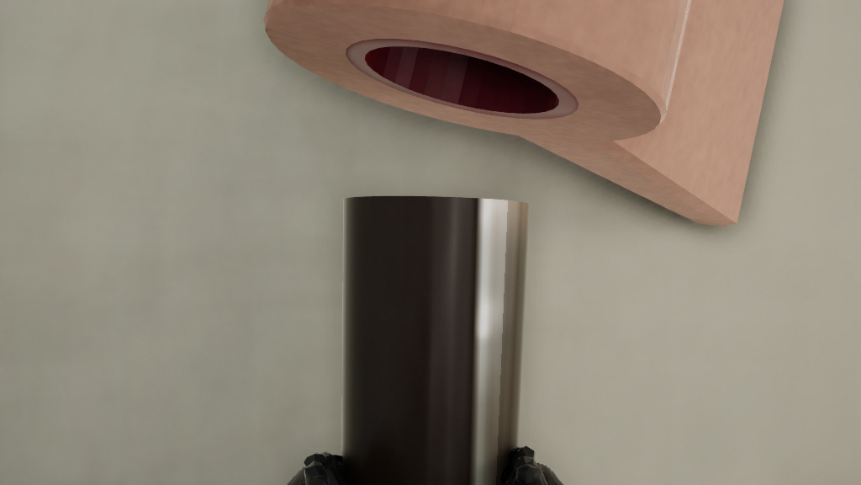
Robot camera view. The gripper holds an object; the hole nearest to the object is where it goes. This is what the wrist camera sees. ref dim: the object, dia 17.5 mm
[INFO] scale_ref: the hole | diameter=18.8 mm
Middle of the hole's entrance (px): [461, 82]
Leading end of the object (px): [436, 202]
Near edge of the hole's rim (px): [467, 55]
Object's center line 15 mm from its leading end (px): [432, 361]
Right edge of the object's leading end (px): [529, 204]
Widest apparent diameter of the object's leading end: 186 px
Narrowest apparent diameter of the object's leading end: 11 px
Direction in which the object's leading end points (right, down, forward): [0.03, -1.00, 0.02]
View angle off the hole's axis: 76°
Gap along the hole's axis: 11.6 mm
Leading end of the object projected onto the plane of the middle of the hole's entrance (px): [464, 84]
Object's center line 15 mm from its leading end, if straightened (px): [399, 358]
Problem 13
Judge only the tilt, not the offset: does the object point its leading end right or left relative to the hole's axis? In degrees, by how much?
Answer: 12° left
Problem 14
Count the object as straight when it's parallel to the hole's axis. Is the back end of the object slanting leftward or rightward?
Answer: It slants rightward.
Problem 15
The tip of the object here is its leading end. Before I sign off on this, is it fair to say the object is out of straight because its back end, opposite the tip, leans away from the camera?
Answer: Yes
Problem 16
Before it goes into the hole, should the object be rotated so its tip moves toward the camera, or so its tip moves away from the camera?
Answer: It should be rotated so its tip moves away from the camera.
